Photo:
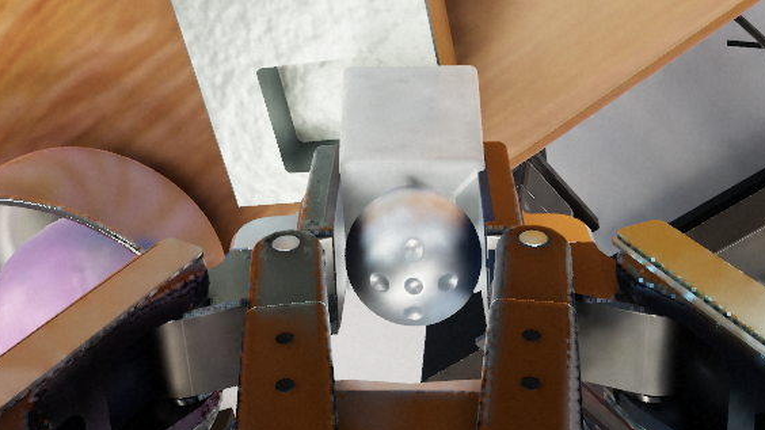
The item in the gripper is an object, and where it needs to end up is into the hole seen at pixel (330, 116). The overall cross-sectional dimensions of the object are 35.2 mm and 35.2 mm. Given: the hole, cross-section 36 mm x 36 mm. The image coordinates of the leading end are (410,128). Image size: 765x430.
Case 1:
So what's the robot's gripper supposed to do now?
Tilt the object's back end 3° to the left and 14° away from the viewer, pivoting on its leading end. Roll it 10° anticlockwise, as seen from its back end. Shift the object 22.2 mm to the left and 11.2 mm away from the viewer. Then slide it straight in.

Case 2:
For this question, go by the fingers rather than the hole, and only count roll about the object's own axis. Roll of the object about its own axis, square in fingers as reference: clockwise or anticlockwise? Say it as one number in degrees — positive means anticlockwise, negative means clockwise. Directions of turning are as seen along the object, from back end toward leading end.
-2
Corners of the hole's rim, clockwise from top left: (254,68), (378,54), (403,164), (286,174)
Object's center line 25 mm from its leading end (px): (411,166)
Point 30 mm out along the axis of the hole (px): (306,180)
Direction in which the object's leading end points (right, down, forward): [0.05, -0.21, 0.98]
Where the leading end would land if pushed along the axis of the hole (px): (415,106)
